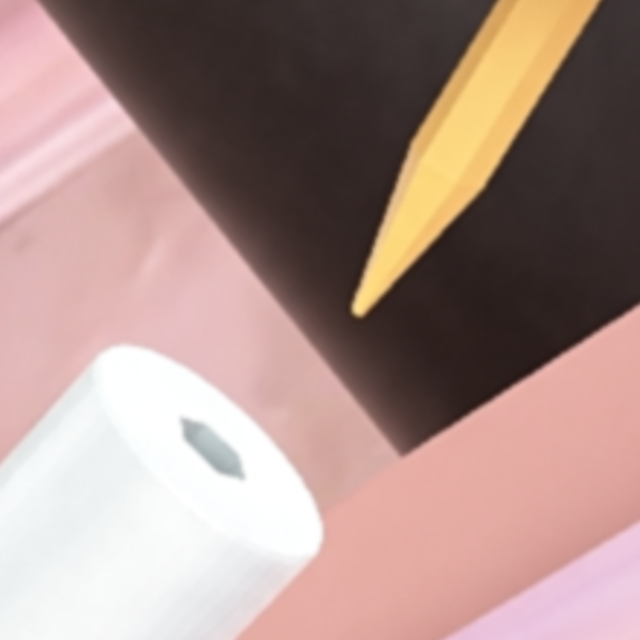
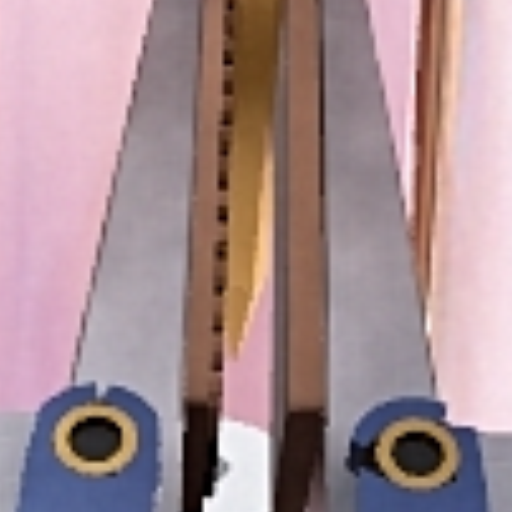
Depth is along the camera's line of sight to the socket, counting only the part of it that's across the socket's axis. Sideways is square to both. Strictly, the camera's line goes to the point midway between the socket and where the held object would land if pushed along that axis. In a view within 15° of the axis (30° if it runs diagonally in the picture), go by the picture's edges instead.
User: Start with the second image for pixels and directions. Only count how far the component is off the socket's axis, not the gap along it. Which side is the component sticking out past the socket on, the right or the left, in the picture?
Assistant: right
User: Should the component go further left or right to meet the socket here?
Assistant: left
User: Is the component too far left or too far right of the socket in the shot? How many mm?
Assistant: Right, 2.8 mm
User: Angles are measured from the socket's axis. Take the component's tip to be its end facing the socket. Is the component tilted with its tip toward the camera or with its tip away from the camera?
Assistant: It's tilted 12° with its tip away from the camera.
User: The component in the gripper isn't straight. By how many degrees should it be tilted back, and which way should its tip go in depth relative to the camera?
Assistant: 12°, tip toward the camera
